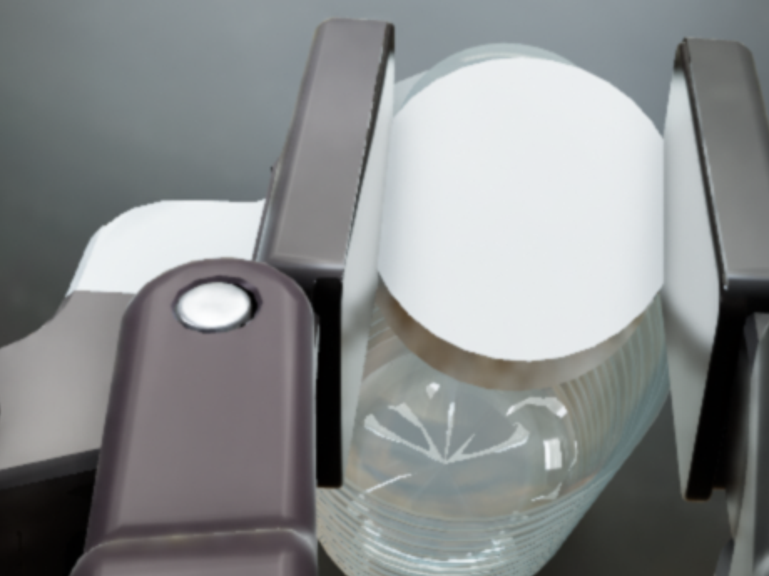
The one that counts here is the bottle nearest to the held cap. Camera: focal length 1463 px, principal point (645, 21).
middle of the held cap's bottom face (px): (515, 242)
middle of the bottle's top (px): (508, 145)
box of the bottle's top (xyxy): [391, 42, 622, 256]
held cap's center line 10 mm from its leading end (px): (523, 208)
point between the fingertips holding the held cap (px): (529, 120)
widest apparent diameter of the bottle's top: 233 px
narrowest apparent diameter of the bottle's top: 214 px
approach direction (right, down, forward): [-0.15, 0.46, 0.88]
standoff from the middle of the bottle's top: 7.8 mm
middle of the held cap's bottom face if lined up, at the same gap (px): (513, 117)
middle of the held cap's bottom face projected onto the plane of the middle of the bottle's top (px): (509, 266)

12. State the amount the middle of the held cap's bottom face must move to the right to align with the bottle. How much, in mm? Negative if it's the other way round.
-2.7

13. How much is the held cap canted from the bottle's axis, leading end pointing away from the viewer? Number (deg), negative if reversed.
+1

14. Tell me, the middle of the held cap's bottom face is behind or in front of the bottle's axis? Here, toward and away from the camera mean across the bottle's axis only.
in front

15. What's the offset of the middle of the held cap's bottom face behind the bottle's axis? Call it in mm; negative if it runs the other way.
-13.3
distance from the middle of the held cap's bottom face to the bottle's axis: 13.6 mm
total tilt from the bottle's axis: 1°
